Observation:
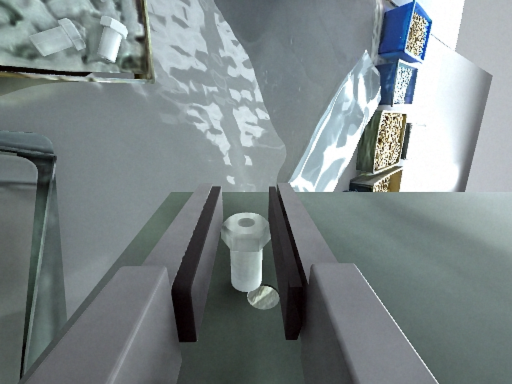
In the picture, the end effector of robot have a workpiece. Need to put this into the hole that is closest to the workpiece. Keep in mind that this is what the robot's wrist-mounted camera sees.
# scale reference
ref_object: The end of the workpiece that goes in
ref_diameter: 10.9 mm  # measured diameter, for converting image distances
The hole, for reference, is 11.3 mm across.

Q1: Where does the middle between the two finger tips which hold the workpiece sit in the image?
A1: (245,202)
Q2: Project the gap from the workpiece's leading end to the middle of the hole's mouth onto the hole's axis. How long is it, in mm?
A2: 2 mm
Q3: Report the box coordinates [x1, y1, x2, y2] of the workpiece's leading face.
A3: [231, 271, 261, 293]
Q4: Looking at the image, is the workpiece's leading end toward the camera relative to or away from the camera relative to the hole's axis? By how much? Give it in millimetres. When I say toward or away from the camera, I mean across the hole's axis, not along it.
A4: Away, 5 mm
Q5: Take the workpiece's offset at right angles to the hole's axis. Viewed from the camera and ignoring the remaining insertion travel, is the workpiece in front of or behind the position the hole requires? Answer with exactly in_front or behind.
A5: behind
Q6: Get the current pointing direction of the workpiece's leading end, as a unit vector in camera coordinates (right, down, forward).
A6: [-0.01, 0.92, 0.40]
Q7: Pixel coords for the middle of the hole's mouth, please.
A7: (263,296)
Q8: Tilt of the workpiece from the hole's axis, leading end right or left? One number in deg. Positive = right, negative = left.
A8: -1
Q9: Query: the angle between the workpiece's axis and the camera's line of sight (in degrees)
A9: 46 degrees
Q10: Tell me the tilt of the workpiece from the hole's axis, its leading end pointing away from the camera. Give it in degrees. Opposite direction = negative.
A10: 0
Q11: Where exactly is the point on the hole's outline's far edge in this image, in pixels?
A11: (262,283)
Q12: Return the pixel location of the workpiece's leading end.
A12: (246,281)
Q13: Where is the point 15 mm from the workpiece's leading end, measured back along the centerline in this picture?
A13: (246,247)
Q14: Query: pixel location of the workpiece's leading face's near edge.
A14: (245,293)
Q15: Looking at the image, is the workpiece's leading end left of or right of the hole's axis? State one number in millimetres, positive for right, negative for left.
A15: -6
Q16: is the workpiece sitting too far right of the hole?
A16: no
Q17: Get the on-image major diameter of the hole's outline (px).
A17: 32 px
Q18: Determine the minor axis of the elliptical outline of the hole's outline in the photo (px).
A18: 26 px
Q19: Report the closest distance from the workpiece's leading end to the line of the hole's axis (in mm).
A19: 8 mm
